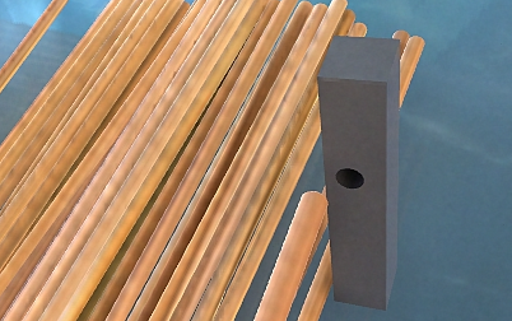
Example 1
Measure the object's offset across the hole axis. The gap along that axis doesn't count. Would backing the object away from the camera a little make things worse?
No
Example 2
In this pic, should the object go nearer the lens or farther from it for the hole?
Farther
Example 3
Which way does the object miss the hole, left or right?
left
